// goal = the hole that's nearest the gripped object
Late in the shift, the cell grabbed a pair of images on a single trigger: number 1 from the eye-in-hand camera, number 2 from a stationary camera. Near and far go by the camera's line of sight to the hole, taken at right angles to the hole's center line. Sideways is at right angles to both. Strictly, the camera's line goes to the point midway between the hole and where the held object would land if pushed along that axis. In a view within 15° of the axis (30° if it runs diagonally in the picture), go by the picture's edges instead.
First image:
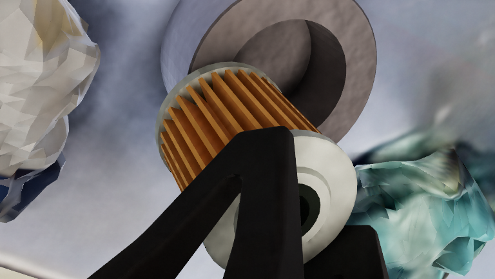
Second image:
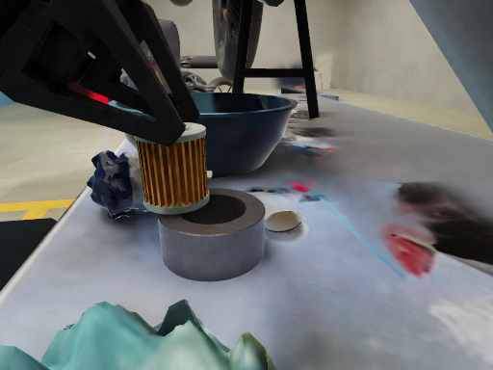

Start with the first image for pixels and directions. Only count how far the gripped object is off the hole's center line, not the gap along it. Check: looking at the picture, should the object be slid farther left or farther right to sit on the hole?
Farther right
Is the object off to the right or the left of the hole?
It's off to the left.
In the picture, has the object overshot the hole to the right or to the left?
It has overshot to the left.
